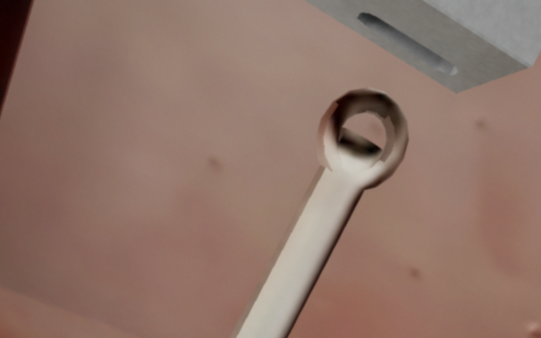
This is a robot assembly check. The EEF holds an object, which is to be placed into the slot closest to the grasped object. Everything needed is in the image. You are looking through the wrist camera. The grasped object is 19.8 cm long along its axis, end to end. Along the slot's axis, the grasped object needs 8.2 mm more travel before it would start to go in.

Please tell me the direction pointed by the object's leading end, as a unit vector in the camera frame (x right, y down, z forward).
[0.47, -0.88, 0.05]
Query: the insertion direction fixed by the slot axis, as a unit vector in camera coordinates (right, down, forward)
[0.47, -0.88, 0.06]
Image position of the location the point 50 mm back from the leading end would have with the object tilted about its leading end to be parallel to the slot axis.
(303, 249)
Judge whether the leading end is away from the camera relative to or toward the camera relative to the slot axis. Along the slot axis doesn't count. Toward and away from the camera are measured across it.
away
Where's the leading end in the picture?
(386, 92)
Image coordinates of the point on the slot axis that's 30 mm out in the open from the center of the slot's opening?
(353, 148)
